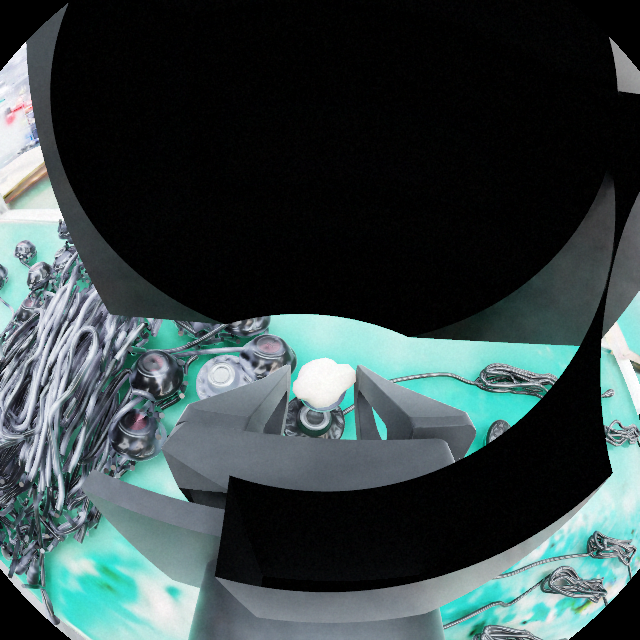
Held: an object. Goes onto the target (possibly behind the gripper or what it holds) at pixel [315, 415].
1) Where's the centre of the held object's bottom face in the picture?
(322, 388)
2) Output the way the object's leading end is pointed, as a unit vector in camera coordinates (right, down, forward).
[-0.02, 0.41, 0.91]
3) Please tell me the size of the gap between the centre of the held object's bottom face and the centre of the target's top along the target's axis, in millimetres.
27 mm
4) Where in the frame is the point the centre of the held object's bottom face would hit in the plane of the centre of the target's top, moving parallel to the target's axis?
(317, 405)
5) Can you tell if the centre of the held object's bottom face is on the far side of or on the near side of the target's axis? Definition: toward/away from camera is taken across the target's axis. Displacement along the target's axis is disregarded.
far side
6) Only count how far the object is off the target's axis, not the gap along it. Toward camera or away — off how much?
7 mm away from the camera.
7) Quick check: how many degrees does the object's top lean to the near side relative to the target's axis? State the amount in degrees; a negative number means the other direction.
13.7
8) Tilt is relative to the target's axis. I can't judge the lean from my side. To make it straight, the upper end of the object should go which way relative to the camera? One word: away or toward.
away
